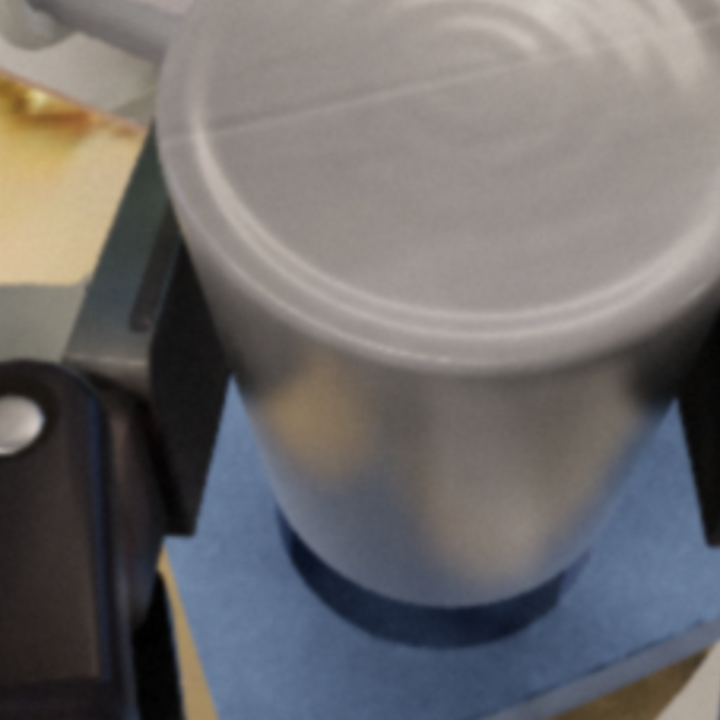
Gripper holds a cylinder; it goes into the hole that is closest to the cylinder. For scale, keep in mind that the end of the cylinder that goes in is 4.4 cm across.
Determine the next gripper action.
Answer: It's lined up and straight, so slide it straight in.
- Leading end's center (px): [446, 428]
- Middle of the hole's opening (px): [437, 487]
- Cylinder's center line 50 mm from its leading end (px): [471, 182]
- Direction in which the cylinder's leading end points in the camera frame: [-0.02, 0.61, 0.79]
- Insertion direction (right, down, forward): [-0.04, 0.63, 0.77]
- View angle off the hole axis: 20°
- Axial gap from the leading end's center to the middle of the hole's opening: 20.2 mm
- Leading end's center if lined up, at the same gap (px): [446, 429]
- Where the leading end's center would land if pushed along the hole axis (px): [437, 486]
